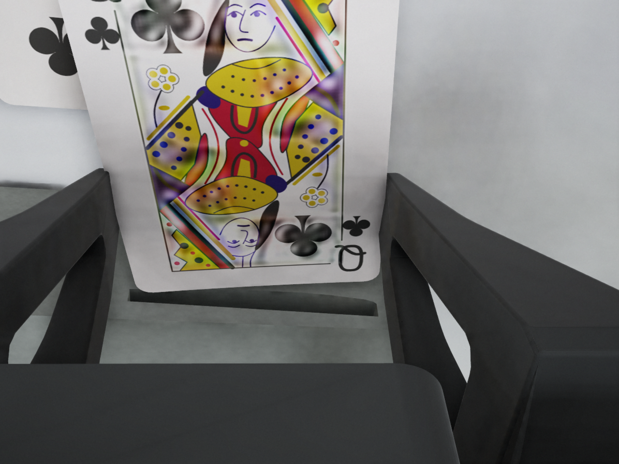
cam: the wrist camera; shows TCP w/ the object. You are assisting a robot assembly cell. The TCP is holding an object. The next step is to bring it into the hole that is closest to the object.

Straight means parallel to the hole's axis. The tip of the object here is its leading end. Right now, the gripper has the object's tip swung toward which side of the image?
Right
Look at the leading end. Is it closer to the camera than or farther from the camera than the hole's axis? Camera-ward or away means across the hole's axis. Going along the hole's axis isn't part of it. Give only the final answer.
closer
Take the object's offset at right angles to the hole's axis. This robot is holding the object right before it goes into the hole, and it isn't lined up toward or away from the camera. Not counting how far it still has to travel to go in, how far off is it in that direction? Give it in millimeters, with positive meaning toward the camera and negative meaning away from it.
+5 mm
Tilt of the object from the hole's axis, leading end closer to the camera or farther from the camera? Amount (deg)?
2 degrees farther
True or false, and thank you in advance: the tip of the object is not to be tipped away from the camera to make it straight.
True
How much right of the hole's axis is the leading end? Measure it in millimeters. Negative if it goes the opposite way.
1
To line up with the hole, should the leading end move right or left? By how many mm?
1 mm left
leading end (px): (258, 286)
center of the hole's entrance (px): (255, 299)
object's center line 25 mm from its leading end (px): (250, 205)
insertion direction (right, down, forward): [-0.12, 0.72, 0.69]
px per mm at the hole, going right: 4.1
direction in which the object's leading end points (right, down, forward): [0.02, 0.71, 0.71]
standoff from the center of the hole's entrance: 11 mm
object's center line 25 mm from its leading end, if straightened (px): (268, 204)
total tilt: 8 degrees
